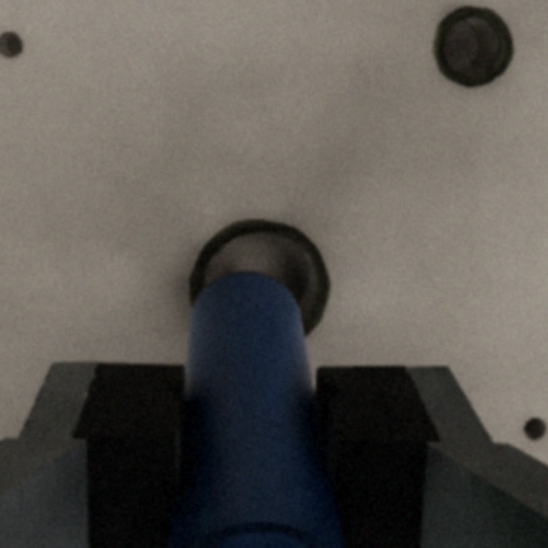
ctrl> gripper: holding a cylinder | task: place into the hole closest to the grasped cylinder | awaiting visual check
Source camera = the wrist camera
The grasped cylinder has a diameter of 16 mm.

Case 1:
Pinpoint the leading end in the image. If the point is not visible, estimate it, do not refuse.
x=245, y=320

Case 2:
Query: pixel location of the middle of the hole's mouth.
x=260, y=289

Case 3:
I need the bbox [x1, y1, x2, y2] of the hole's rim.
[203, 232, 316, 345]

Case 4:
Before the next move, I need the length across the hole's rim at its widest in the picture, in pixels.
117

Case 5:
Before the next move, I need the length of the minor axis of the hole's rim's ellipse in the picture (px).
111

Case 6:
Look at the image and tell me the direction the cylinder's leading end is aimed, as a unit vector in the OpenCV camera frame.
[-0.01, -0.22, 0.98]

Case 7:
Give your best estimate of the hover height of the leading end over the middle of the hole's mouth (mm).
7

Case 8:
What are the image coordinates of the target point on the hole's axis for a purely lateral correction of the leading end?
x=265, y=305

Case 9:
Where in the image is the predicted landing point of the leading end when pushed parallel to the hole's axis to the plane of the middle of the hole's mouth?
x=241, y=303

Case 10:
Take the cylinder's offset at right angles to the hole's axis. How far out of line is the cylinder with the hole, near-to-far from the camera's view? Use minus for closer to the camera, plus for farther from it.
+1 mm

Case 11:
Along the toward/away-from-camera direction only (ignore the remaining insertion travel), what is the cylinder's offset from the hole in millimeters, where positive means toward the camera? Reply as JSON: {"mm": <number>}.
{"mm": -1}

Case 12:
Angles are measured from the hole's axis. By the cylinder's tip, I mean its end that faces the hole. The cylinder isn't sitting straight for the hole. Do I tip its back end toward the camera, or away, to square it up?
Toward

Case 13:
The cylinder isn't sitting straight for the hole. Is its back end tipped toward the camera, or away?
Away

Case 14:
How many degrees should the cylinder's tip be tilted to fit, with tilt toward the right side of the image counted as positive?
-5°

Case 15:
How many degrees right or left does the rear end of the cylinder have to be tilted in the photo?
5° right.
